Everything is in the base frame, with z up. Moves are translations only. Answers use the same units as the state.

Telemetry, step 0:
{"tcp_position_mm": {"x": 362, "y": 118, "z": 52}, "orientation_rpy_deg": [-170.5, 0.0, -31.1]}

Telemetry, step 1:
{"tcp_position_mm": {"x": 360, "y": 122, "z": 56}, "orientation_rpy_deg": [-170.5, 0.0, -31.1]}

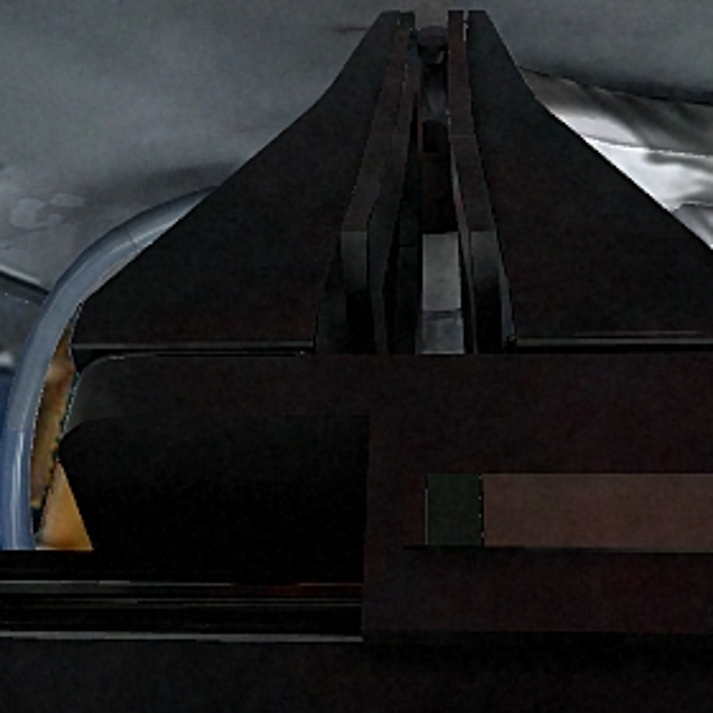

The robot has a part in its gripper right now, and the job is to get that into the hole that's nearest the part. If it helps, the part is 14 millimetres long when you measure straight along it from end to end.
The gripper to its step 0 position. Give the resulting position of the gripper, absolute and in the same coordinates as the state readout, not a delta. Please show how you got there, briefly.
Now at {"x": 360, "y": 122, "z": 56}
Move by {"x": 2, "y": -4, "z": -4}
x: 360 + 2 = 362
y: 122 - 4 = 118
z: 56 - 4 = 52
=> {"x": 362, "y": 118, "z": 52}
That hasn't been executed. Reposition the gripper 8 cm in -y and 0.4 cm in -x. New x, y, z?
{"x": 356, "y": 42, "z": 56}
